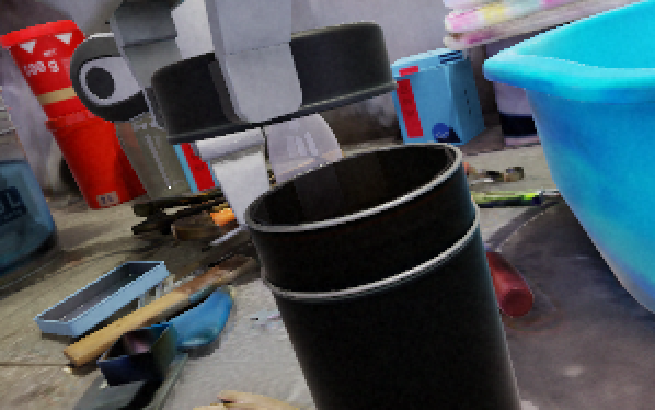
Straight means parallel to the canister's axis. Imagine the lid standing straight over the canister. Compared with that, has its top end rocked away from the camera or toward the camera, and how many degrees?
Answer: Away from the camera, 5 degrees.
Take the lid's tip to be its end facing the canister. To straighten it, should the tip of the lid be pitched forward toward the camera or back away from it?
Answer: The tip should be pitched back away from the camera.
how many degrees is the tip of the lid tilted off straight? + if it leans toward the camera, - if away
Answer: +5°
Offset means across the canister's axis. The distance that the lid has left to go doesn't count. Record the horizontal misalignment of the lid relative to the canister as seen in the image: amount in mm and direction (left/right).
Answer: 15.3 mm left
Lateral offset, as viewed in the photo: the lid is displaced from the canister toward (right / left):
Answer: Left
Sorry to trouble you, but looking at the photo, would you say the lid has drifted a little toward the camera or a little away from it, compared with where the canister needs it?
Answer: away
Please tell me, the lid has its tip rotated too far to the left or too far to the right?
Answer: Too far to the left.
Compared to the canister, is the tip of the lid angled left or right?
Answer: Left.
